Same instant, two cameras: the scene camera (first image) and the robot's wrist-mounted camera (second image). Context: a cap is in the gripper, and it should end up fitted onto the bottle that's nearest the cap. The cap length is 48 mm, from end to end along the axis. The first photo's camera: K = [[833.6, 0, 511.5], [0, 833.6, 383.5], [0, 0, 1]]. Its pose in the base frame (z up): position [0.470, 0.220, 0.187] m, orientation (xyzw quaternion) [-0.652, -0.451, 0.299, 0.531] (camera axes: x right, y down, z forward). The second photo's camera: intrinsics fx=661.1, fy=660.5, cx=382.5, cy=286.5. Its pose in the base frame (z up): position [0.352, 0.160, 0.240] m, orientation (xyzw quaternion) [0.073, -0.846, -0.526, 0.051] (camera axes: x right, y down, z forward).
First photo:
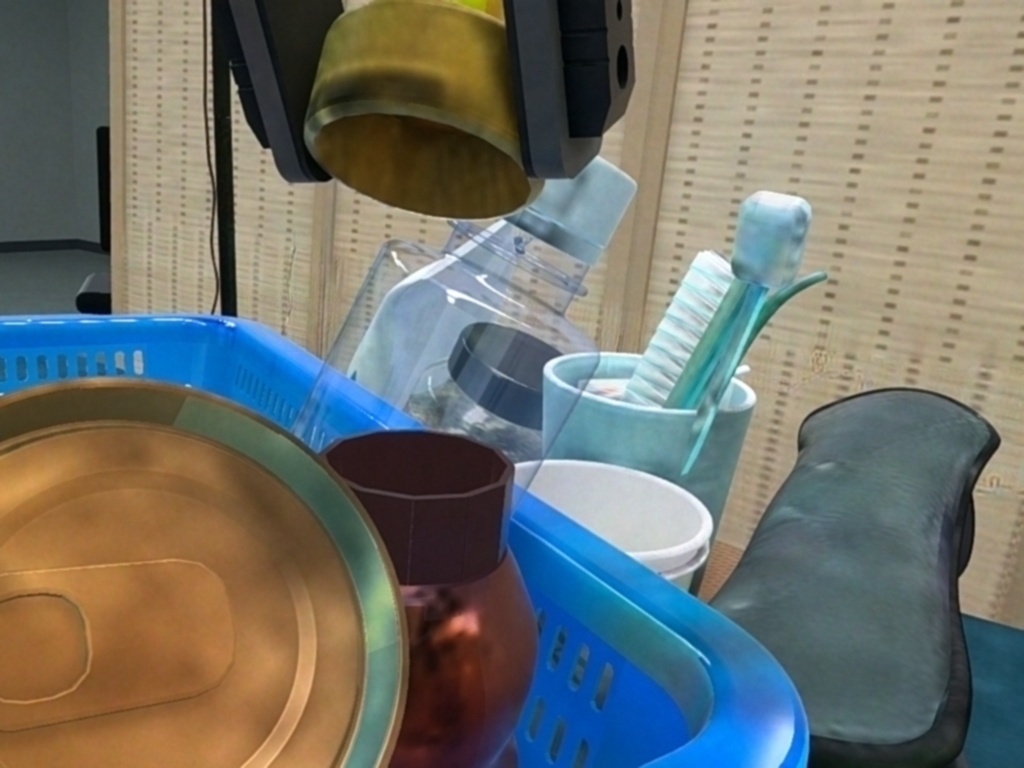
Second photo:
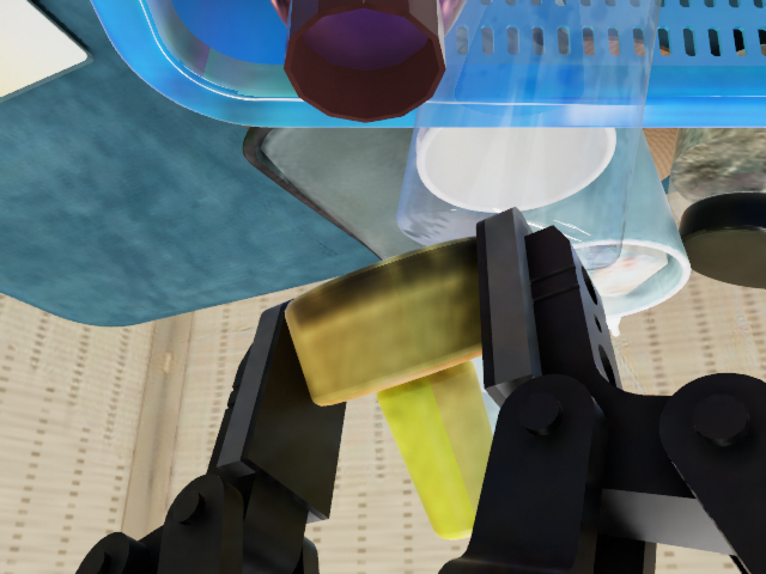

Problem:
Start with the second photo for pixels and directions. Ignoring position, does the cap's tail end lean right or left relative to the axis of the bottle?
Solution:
right

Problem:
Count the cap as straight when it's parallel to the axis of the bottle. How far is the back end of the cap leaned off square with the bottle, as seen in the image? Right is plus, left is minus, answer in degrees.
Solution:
18.4°

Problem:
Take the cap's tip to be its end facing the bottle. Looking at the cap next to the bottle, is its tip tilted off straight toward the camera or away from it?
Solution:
Its tip is tilted off toward the camera.

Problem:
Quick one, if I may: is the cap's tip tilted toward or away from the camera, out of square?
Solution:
Toward

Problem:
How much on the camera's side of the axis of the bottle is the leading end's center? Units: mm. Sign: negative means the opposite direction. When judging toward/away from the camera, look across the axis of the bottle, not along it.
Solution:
0

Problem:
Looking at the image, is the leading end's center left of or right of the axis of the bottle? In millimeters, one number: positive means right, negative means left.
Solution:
5

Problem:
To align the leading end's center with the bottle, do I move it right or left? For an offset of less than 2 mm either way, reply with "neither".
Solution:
left
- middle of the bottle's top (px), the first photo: (417, 459)
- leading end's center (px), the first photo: (423, 172)
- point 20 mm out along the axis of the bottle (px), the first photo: (424, 351)
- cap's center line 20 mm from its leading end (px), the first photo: (445, 67)
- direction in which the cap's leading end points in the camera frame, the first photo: [-0.17, 0.96, -0.20]
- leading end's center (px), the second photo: (388, 272)
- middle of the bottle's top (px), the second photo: (364, 69)
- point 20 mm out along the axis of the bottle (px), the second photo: (364, 142)
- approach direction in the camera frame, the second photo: [-0.01, -0.90, 0.44]
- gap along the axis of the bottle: 50 mm
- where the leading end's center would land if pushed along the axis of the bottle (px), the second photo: (385, 69)
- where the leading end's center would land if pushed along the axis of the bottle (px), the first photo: (406, 451)

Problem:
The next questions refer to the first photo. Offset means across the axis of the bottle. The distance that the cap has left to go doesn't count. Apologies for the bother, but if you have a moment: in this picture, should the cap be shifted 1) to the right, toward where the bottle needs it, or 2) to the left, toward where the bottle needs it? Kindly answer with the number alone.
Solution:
1

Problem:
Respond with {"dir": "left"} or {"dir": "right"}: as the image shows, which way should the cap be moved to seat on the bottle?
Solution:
{"dir": "right"}

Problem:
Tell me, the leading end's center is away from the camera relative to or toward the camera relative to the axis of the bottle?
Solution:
away
